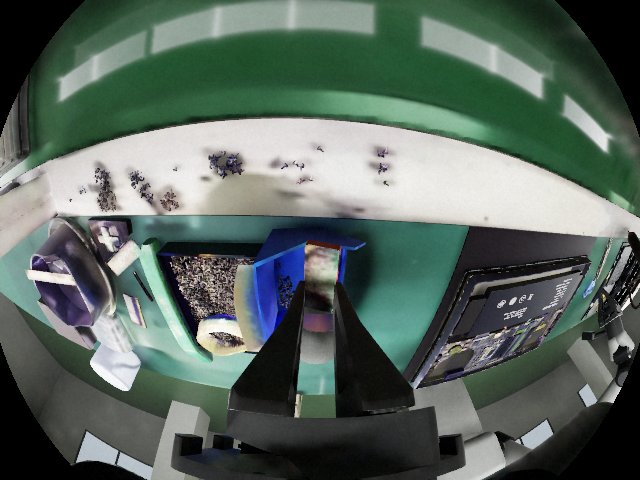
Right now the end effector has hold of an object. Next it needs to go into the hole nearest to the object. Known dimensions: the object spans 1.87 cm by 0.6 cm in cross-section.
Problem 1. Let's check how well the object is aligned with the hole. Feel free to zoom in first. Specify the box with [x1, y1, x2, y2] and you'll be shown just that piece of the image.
[280, 240, 380, 340]
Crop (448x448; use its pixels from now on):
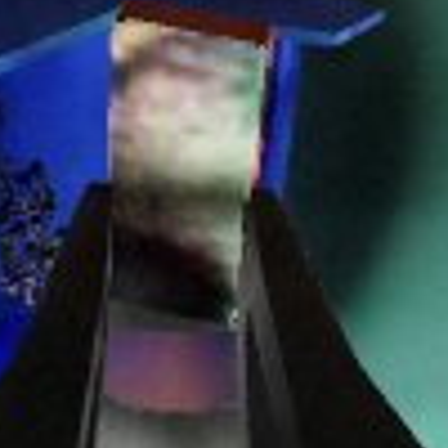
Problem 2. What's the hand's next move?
Twist the object 17.9° counterclockwise, as seen from its rear end. Then push it straight in.
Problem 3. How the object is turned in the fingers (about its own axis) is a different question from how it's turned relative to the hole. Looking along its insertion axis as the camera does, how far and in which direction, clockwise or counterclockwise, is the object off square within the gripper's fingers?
It's 15.8° clockwise off square in the fingers.
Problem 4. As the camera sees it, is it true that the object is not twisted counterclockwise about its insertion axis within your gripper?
Yes
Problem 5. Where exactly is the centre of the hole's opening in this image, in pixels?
(173, 313)
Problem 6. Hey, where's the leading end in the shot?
(173, 302)
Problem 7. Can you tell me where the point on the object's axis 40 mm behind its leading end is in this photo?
(190, 70)
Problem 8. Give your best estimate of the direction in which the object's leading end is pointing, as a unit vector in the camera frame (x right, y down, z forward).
[-0.05, 0.87, 0.49]
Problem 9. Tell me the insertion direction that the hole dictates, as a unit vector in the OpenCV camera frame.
[-0.07, 0.88, 0.47]
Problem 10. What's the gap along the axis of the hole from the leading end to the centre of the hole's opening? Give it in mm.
2 mm
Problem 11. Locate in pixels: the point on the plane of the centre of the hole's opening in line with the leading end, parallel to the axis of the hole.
(172, 312)
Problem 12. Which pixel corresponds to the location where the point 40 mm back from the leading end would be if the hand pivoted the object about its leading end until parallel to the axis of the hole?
(196, 67)
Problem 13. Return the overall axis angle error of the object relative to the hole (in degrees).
1.6°
